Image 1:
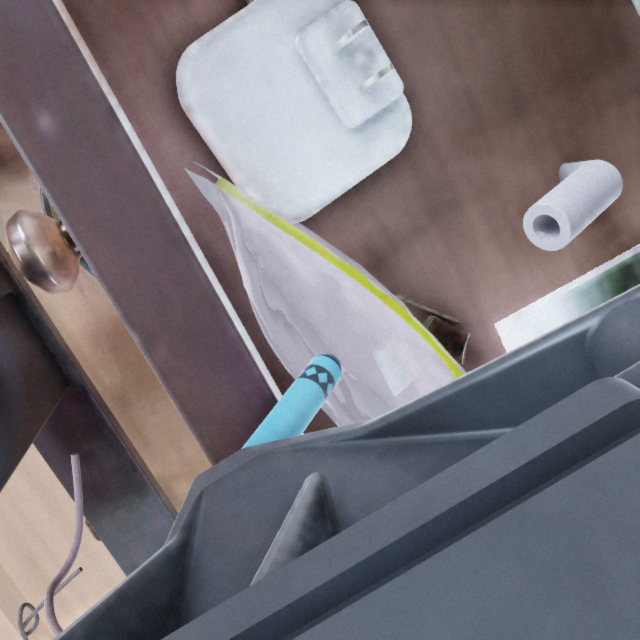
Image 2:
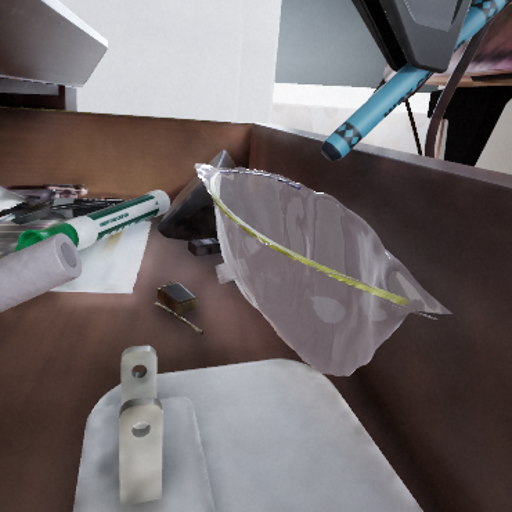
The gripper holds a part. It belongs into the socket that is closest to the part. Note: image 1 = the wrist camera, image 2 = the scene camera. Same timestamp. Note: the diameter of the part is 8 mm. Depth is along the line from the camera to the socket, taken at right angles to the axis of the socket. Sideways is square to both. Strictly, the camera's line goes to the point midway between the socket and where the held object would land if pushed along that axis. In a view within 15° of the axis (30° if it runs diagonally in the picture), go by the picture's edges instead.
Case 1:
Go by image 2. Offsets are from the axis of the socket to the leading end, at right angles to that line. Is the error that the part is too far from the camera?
No
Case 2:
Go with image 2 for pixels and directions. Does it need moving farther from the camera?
Yes.
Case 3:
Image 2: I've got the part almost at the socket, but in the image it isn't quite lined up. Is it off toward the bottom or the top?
bottom
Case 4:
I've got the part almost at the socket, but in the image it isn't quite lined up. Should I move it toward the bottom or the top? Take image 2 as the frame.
top
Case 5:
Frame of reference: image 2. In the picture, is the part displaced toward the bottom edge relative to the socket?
Yes
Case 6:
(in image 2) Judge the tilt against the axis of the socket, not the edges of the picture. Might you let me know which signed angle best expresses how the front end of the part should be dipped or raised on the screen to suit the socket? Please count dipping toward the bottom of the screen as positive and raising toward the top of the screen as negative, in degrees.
-19°
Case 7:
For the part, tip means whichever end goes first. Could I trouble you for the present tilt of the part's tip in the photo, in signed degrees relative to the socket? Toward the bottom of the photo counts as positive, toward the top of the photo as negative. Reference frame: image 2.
+19°
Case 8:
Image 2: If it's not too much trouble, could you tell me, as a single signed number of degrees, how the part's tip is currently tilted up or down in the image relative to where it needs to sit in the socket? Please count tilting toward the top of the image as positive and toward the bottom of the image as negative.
-19°
